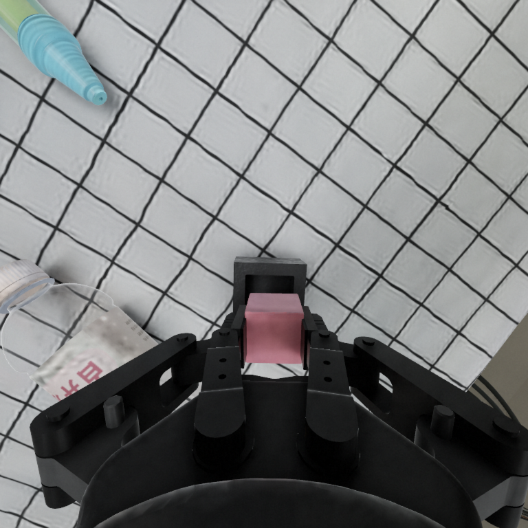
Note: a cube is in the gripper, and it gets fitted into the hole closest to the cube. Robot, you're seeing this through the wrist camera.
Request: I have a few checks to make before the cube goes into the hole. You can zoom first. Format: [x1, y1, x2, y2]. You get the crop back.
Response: [220, 250, 340, 370]
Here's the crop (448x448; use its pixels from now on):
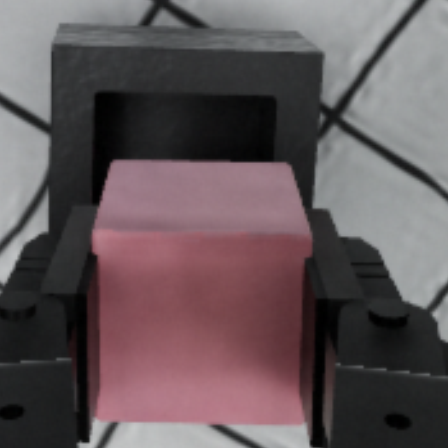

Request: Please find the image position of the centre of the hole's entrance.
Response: [182, 180]

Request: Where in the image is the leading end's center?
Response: [199, 241]

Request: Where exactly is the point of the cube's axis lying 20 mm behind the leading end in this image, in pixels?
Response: [199, 292]

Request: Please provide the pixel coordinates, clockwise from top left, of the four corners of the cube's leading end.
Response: [110, 158], [291, 161], [285, 322], [111, 319]

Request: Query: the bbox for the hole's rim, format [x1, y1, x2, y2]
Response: [88, 90, 277, 265]

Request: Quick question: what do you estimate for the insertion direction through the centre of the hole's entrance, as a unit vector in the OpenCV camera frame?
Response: [-0.06, -0.18, 0.98]

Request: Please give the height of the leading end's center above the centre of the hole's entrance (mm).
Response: 12.3

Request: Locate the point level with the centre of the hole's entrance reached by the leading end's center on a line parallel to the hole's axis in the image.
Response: [193, 218]

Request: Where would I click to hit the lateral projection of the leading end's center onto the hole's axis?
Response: [187, 201]

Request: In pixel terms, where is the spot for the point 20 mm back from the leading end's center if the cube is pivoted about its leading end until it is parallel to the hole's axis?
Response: [211, 288]

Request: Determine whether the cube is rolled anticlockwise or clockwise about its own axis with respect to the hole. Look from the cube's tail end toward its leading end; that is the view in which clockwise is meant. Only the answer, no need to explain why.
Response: anticlockwise

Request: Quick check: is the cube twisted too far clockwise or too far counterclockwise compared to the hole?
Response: counterclockwise

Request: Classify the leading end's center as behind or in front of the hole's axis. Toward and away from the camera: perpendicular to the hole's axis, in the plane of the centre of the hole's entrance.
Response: behind

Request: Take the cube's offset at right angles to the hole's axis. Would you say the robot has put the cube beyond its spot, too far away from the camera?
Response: Yes

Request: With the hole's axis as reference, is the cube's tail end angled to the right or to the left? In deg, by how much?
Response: 5° left

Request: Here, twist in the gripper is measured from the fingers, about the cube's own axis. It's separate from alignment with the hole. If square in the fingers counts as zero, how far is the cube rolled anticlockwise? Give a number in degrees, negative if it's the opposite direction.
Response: 0

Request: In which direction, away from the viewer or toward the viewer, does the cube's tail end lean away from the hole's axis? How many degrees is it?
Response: 1° away
